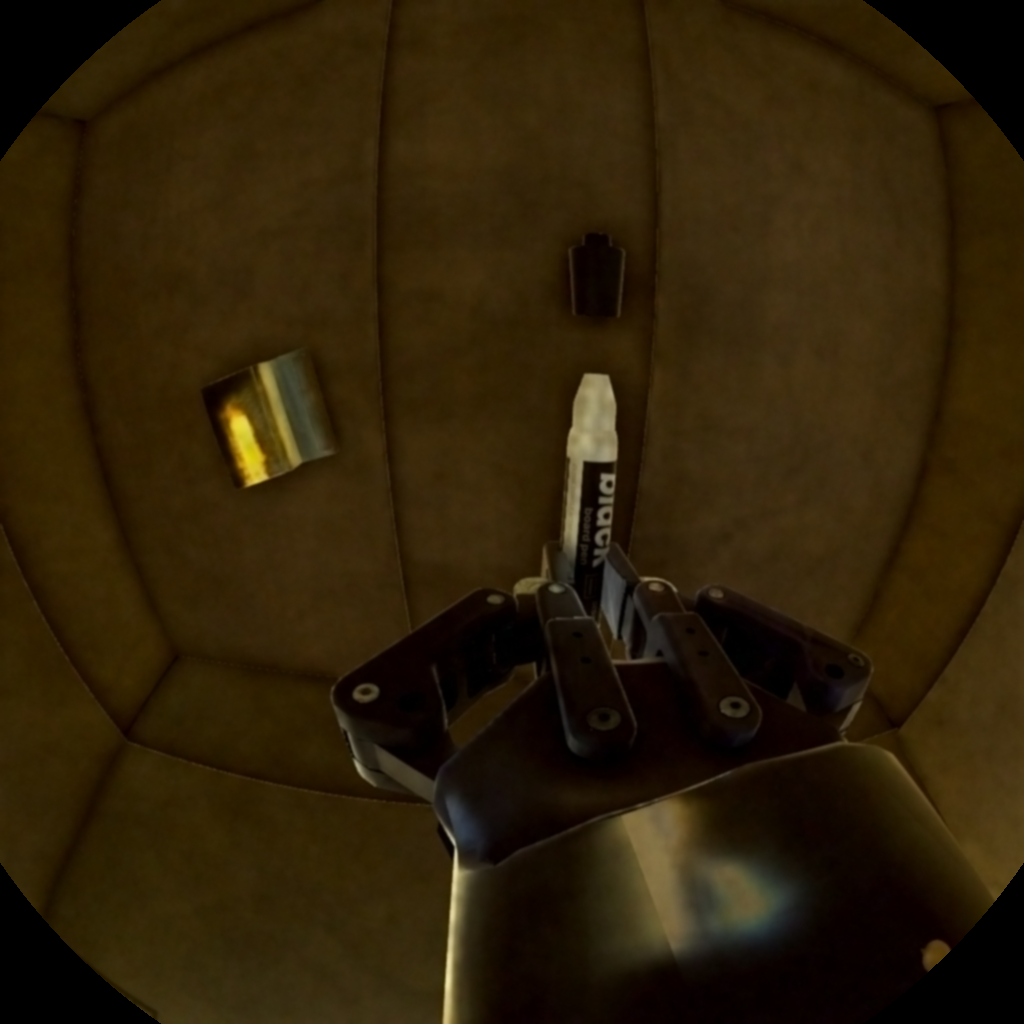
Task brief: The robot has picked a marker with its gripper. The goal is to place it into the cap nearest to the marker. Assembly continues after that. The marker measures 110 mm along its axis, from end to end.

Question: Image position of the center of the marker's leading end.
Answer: [596, 374]
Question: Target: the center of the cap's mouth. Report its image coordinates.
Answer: [596, 315]
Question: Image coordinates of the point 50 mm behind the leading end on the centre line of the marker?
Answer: [587, 516]
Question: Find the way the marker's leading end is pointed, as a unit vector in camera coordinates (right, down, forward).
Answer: [0.03, -0.96, -0.29]
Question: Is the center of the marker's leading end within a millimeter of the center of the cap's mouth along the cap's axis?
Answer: no
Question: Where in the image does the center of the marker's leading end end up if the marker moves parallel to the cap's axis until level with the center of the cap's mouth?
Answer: [598, 315]
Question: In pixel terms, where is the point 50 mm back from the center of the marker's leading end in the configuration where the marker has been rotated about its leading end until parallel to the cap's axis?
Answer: [588, 508]
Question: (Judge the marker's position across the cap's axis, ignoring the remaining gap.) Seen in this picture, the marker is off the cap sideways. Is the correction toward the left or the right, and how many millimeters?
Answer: Toward the left, 0.6 mm
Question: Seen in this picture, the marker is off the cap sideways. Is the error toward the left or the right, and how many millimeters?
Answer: Toward the right, 0.6 mm
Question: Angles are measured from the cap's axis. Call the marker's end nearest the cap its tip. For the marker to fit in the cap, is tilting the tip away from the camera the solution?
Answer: No
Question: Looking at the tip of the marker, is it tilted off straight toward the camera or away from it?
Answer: Away
